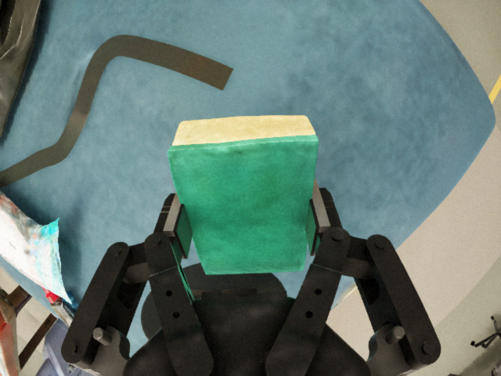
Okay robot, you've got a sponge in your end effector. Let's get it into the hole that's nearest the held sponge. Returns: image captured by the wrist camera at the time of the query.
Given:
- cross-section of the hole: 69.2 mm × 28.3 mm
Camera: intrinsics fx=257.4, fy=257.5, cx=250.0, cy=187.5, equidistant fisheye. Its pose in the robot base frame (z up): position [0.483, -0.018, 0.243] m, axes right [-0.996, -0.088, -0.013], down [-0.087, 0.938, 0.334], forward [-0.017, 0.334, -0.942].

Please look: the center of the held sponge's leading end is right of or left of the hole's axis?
Right
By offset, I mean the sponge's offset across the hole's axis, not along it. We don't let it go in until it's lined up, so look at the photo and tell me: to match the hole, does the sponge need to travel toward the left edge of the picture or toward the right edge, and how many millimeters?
Toward the left edge, 35.2 mm
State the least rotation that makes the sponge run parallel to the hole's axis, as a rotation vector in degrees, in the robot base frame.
[20, 4, 1]
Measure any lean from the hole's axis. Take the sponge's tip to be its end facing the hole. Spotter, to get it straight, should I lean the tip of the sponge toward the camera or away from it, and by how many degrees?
Toward the camera, 20°
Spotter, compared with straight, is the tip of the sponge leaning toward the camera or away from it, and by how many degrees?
Away from the camera, 20°
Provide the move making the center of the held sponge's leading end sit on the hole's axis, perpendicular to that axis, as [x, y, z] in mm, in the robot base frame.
[33.7, 6.0, 8.7]
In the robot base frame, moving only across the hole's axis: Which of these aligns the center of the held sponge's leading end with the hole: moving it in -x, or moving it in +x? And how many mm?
+x, 33.7 mm
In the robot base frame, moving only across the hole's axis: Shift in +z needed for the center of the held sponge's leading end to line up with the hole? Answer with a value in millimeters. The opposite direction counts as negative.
8.7
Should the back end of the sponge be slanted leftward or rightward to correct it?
It should be slanted rightward.
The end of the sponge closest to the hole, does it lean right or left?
It leans right.
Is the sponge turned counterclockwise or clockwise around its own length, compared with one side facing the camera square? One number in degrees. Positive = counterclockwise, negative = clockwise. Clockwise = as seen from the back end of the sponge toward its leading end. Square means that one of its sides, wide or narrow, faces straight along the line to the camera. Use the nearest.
-4
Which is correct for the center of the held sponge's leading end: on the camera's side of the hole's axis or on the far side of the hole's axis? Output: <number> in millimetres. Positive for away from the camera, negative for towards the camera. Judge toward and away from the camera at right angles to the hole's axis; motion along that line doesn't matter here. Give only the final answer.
2.5
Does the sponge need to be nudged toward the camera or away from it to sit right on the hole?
Toward it
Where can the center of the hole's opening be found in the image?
(212, 301)
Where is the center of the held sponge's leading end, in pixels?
(253, 259)
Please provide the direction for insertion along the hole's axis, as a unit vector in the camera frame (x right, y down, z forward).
[0.09, 0.94, 0.33]
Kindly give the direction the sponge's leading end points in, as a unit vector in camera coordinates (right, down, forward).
[0.07, 0.76, 0.64]
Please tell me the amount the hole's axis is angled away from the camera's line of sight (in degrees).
47 degrees
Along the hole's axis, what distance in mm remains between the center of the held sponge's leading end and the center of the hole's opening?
32.3 mm
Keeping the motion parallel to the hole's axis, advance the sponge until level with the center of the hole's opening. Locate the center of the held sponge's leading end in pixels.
(257, 292)
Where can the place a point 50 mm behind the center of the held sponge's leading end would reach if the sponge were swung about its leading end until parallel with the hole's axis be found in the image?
(246, 193)
